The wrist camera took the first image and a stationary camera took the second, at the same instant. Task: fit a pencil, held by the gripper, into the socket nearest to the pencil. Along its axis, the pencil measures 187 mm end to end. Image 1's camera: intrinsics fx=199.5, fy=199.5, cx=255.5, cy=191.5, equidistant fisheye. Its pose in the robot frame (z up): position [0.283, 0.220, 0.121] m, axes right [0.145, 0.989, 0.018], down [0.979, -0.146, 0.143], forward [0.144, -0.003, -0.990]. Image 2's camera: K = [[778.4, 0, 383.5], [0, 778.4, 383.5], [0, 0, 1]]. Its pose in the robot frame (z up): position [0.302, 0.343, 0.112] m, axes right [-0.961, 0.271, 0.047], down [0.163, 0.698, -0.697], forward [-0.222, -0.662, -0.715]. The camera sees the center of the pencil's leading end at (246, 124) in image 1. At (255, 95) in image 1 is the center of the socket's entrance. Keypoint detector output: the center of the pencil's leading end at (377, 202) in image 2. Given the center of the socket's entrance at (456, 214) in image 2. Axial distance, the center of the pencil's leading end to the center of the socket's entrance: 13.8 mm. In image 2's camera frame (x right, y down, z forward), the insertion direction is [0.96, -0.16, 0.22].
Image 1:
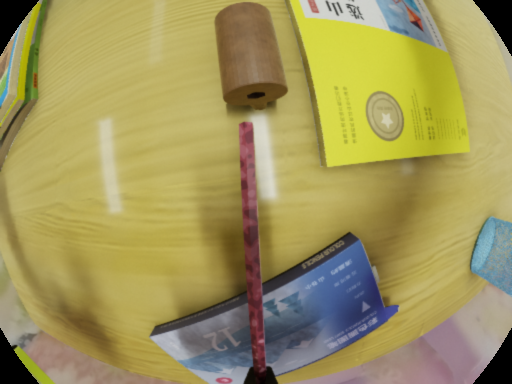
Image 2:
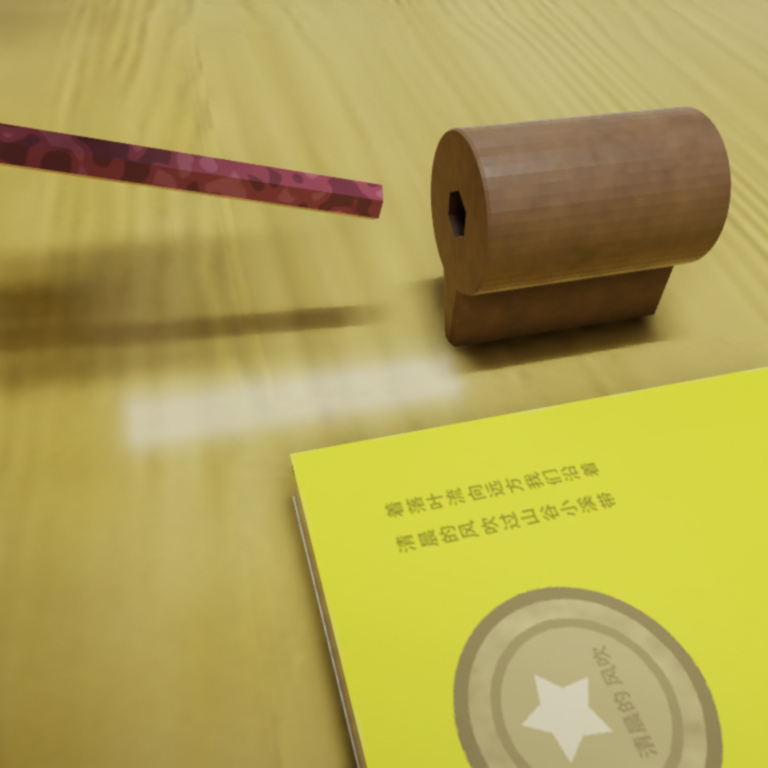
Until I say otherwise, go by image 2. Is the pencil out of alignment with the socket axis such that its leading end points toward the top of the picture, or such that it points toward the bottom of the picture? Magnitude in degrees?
down, 14°
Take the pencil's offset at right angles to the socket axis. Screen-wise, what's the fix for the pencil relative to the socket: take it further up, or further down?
Take it further down on the screen.
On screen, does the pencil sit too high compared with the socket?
Yes
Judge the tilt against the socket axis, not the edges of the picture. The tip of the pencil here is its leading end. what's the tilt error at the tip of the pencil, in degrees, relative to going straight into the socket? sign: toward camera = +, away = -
-3°
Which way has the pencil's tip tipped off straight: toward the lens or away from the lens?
Away from the lens, by 3°.
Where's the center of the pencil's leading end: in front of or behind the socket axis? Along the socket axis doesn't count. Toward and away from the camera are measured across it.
behind
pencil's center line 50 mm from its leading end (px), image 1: (251, 236)
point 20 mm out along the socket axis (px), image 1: (262, 135)
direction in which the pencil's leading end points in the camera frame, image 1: [-0.05, -0.99, 0.09]
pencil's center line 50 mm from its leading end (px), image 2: (98, 159)
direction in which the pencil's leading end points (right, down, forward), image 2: [0.94, 0.07, 0.32]
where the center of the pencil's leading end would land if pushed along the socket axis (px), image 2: (445, 194)
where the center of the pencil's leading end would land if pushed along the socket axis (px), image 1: (242, 97)
